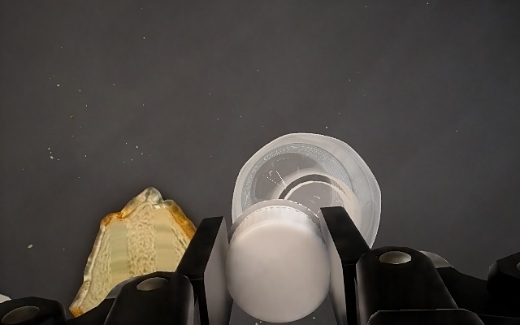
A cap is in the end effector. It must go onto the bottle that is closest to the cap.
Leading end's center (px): (277, 248)
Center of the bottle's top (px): (317, 217)
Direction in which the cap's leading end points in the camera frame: [0.03, -0.16, 0.99]
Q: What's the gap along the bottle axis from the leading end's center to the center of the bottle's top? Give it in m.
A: Unclear from nearly end-on: roughly 0.0100 to 0.0250 m. A look from the side would help.
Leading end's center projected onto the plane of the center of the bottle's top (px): (276, 238)
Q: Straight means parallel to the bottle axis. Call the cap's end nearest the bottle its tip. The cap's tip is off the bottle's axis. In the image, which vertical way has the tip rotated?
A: Up
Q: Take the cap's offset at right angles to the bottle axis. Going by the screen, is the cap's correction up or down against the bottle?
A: The correction is up on the screen.
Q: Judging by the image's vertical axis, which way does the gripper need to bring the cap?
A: Up
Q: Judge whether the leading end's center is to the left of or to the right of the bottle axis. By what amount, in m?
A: Left, 0.0125 m
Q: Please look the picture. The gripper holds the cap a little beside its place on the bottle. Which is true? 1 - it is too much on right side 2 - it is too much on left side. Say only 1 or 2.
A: 2
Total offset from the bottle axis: 0.0141 m
